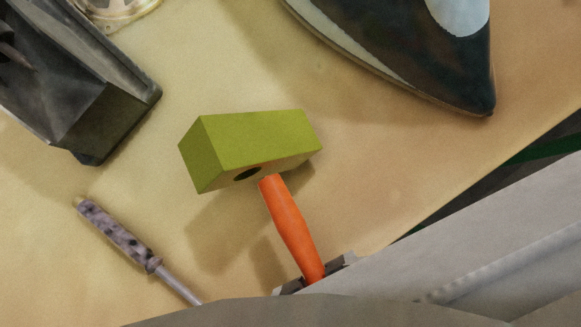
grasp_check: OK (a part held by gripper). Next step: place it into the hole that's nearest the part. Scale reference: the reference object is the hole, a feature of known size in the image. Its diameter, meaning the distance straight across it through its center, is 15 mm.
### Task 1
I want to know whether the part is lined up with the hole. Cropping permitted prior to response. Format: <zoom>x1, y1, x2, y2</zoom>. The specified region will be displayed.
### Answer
<zoom>180, 120, 350, 290</zoom>
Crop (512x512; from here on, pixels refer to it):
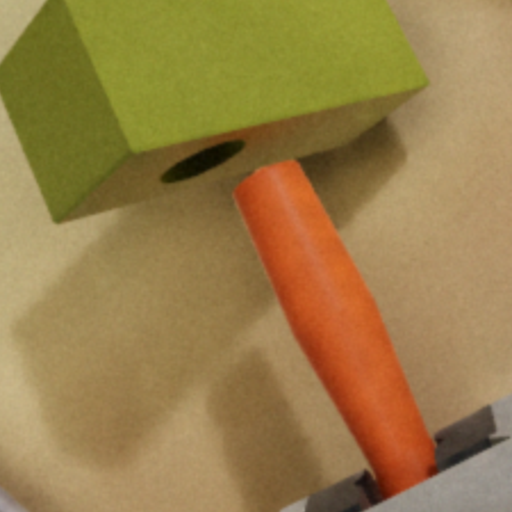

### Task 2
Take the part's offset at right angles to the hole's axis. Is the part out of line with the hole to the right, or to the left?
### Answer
right

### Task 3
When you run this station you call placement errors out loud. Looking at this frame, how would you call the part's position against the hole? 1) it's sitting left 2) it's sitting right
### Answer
2

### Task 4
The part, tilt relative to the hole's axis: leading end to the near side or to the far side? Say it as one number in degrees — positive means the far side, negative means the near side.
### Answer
+3.0

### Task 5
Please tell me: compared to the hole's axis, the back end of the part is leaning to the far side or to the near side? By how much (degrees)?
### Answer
3.0 degrees to the near side

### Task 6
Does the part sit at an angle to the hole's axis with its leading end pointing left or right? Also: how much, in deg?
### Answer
0.9 degrees left

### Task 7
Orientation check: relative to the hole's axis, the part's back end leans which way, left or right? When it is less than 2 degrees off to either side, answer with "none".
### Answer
none

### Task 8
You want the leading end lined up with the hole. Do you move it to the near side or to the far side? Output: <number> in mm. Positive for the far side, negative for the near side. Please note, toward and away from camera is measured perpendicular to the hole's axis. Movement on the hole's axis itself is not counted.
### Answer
-1.3
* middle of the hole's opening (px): (203, 161)
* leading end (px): (259, 167)
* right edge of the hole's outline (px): (245, 142)
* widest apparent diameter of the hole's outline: 94 px
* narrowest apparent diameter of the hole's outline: 21 px
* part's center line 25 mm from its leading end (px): (328, 306)
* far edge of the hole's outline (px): (208, 170)
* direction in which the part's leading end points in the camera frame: [-0.45, -0.86, 0.25]
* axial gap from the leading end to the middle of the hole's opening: 4.6 mm
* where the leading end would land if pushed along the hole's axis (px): (248, 142)
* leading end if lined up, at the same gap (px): (214, 187)
